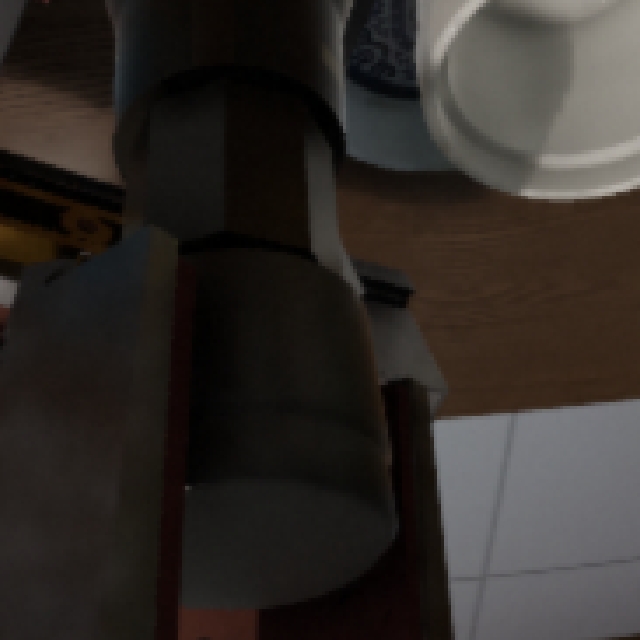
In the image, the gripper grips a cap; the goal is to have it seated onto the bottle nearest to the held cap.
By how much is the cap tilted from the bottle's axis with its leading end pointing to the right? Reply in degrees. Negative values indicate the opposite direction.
-3
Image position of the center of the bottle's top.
[231, 302]
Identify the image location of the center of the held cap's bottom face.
[229, 339]
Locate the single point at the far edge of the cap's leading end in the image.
[230, 414]
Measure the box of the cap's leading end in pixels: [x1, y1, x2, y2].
[89, 248, 368, 414]
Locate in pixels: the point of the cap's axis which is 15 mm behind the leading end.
[238, 453]
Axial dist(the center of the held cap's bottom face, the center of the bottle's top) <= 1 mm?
no
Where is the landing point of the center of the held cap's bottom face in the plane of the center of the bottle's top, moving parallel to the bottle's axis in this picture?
[229, 301]
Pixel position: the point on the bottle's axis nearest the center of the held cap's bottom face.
[231, 340]
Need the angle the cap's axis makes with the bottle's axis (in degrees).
3
